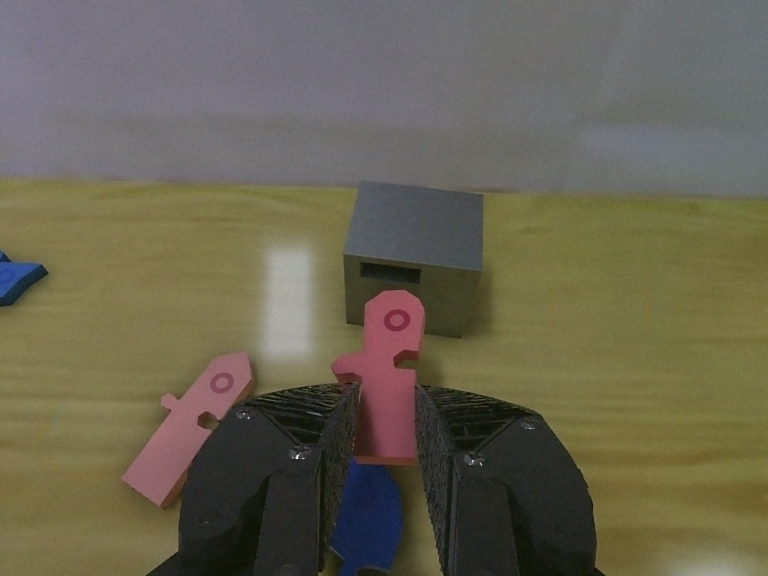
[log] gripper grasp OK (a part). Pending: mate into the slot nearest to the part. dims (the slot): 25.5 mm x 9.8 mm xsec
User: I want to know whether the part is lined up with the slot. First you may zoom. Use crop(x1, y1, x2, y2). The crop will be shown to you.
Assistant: crop(230, 180, 560, 510)
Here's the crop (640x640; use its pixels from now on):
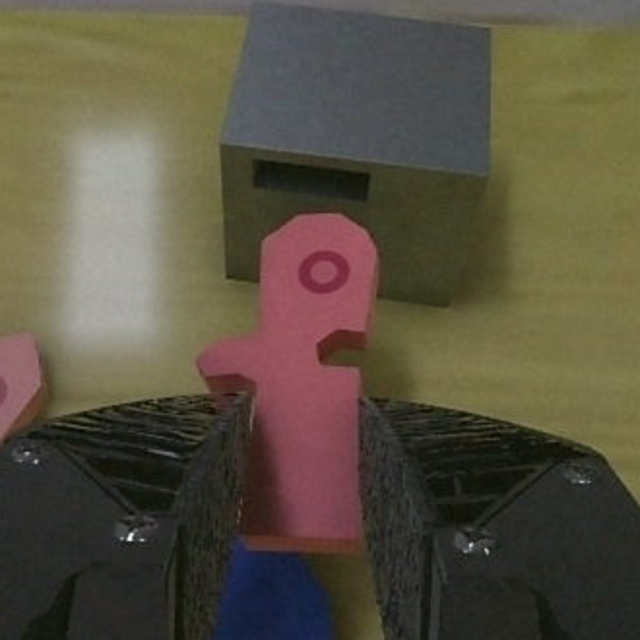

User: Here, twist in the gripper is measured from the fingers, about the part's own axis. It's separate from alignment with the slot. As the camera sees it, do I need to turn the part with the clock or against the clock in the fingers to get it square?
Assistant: with

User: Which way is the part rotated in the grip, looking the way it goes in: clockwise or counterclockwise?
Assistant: counterclockwise

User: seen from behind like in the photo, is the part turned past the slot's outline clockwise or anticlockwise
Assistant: anticlockwise

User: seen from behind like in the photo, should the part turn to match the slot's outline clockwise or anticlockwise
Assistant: clockwise

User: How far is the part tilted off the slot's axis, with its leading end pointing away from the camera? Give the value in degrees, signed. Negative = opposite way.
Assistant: 0

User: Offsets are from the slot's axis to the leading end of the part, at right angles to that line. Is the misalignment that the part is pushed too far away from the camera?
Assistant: No

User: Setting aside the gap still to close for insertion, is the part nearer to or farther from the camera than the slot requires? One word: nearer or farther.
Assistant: nearer

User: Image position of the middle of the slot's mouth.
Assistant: [310, 180]

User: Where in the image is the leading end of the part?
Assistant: [322, 223]

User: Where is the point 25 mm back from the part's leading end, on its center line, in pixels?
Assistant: [314, 329]

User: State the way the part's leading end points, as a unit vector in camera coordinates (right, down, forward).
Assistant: [0.07, -0.79, 0.60]

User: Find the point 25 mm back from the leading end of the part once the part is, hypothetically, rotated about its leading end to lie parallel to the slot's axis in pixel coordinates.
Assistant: [306, 328]

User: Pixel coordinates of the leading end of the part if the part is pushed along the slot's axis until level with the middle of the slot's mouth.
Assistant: [329, 174]

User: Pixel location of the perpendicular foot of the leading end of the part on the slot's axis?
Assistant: [302, 229]
